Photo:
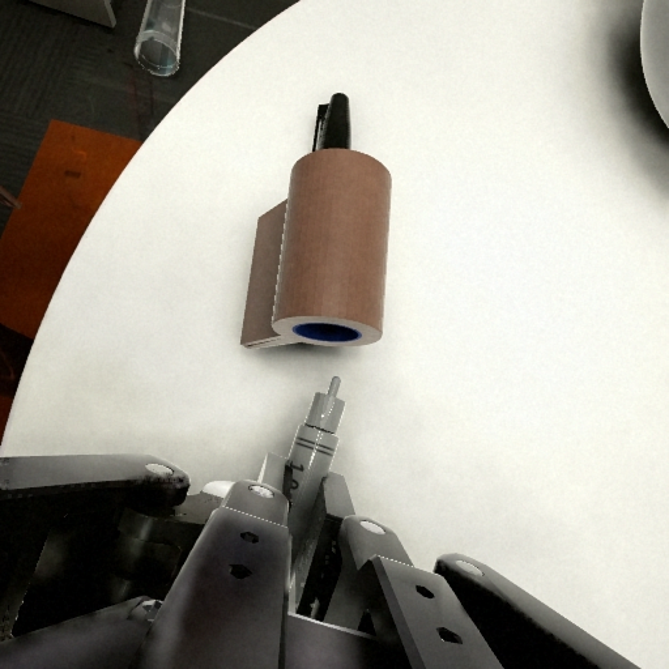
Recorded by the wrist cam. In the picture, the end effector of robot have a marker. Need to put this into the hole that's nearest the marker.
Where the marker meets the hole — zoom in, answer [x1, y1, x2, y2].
[190, 300, 470, 580]
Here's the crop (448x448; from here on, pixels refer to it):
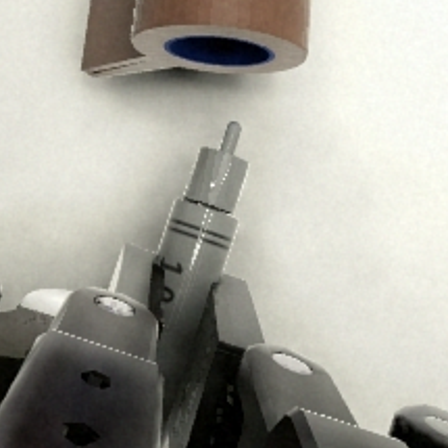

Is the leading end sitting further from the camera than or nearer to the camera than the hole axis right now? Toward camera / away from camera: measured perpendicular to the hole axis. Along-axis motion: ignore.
Further

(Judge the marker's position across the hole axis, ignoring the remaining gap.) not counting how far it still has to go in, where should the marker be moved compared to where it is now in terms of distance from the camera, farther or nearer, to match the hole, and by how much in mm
nearer, 7.8 mm

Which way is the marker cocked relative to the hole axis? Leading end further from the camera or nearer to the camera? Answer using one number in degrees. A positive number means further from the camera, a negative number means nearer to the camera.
0

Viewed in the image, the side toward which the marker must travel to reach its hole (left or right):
Left

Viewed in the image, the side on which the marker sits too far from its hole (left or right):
Right

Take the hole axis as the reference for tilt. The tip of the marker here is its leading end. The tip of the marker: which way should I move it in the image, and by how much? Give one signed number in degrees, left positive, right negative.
13°

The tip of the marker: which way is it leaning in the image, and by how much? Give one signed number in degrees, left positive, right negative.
-13°

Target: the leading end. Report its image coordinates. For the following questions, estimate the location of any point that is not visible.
(236, 121)

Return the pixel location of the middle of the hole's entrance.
(219, 52)

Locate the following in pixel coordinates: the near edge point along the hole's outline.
(219, 37)

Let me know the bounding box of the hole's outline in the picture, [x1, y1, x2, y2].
[168, 37, 270, 65]

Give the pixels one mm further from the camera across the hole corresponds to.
1.5

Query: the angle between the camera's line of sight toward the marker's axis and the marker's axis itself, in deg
80

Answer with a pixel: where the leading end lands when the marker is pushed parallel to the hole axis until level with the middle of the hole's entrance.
(241, 65)
